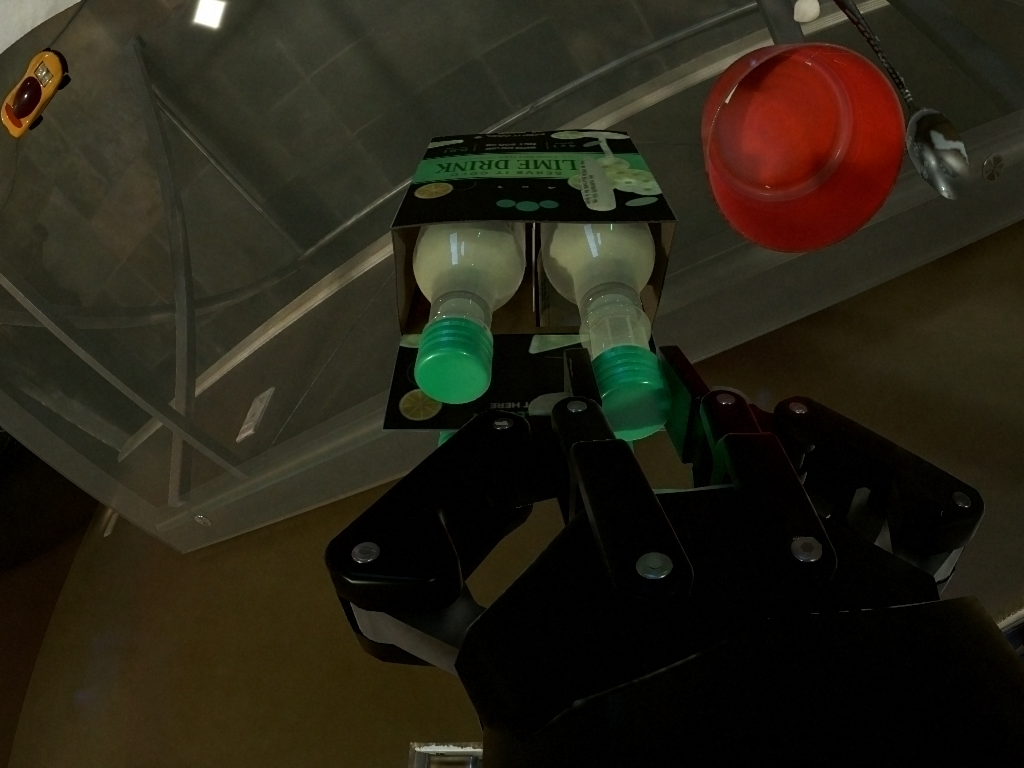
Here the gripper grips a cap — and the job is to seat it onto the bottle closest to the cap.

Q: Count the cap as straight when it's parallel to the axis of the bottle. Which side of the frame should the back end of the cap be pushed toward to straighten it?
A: Left

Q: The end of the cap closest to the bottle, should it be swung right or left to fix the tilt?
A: It should be swung right.

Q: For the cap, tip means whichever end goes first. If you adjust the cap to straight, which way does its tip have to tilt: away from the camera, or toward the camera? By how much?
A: Toward the camera, 4.6 degrees

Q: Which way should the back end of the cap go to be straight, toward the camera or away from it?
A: Away from the camera, by 4.6°.

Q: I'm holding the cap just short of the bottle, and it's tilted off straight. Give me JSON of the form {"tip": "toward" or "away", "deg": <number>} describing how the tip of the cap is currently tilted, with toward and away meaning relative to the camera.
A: {"tip": "away", "deg": 4.6}
